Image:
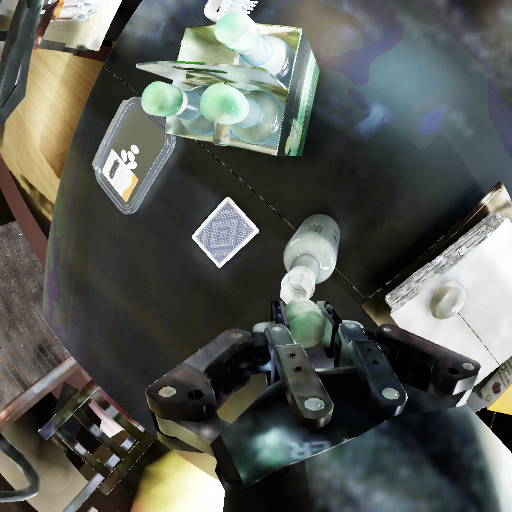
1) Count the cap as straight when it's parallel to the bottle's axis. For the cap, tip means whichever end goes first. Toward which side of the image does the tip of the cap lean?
Left
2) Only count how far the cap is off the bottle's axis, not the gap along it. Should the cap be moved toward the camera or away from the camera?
toward the camera
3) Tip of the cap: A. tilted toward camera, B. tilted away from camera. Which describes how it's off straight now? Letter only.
B
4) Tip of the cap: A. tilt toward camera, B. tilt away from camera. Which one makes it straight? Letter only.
A
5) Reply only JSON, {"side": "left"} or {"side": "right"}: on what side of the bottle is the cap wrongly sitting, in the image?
{"side": "right"}
